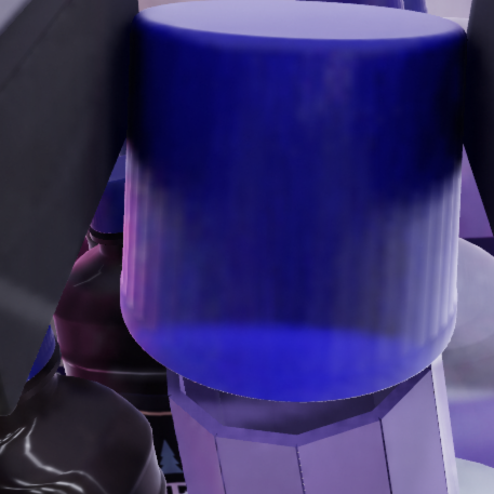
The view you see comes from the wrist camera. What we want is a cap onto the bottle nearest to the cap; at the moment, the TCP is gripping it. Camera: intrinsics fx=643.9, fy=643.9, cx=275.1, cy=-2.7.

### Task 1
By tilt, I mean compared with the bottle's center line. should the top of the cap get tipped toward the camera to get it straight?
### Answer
yes
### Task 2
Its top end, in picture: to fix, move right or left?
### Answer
left
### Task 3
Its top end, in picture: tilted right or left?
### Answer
right
